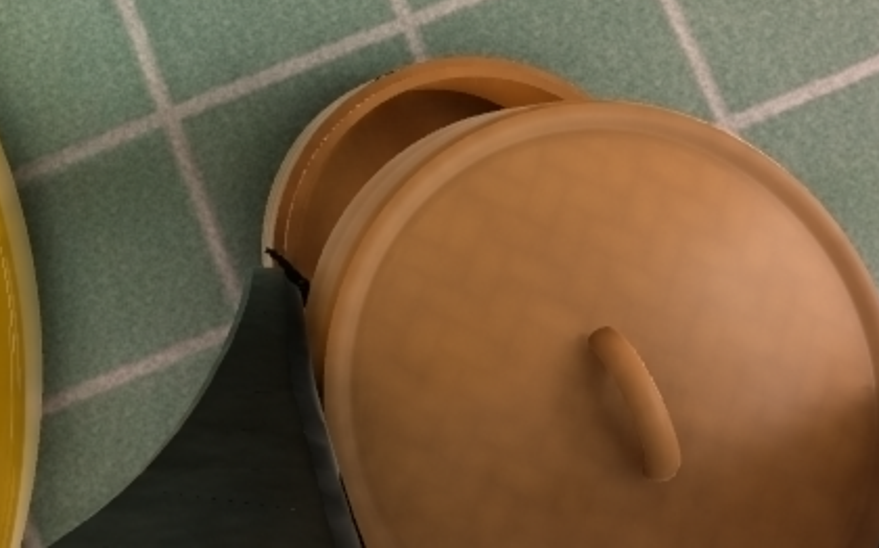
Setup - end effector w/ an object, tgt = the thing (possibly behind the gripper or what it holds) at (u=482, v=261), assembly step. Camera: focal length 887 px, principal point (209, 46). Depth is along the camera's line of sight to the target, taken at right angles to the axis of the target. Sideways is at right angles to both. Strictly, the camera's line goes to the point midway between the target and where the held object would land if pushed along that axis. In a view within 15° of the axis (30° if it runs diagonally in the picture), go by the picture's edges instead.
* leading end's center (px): (549, 355)
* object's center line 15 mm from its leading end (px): (603, 386)
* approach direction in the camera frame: [-0.02, 0.13, 0.99]
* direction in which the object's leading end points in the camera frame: [0.00, 0.12, 0.99]
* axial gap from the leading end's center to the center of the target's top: 19 mm
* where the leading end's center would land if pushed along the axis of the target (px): (496, 326)
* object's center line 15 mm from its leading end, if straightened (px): (605, 386)

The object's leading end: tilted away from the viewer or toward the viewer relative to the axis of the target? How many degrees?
1° away

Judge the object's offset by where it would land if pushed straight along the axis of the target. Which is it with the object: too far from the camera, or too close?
Too far from the camera, 5 mm.

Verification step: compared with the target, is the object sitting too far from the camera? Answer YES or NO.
YES
